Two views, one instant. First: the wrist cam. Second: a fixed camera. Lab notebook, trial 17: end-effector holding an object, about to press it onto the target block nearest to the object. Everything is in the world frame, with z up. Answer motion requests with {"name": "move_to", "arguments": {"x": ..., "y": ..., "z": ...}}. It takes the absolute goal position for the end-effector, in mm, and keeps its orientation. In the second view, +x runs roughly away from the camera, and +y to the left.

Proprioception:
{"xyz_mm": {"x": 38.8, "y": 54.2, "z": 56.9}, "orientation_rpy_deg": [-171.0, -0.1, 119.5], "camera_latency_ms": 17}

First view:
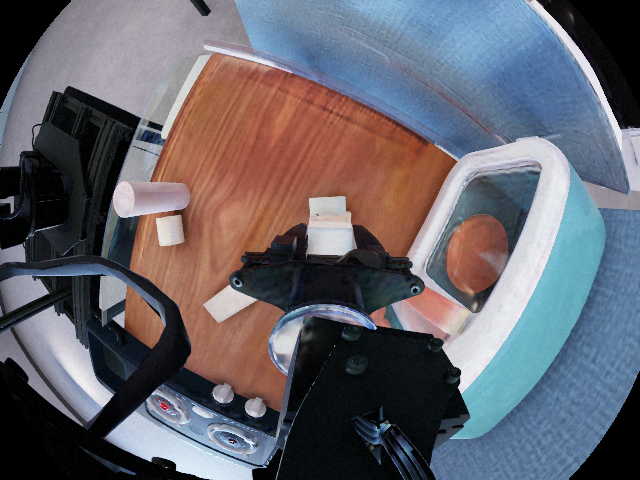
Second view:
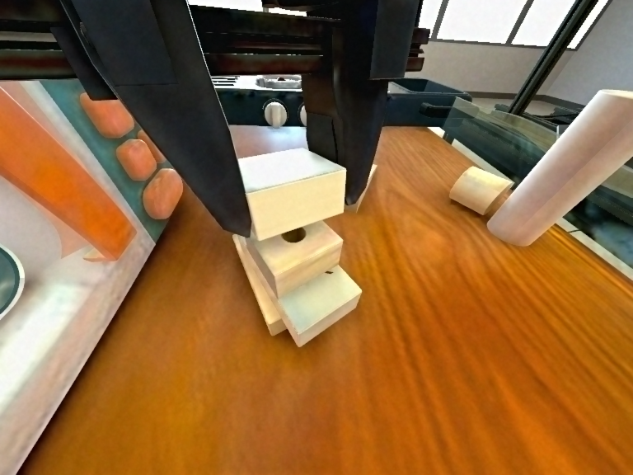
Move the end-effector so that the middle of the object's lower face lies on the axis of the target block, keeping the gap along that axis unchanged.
{"name": "move_to", "arguments": {"x": 36.6, "y": 52.6, "z": 56.9}}
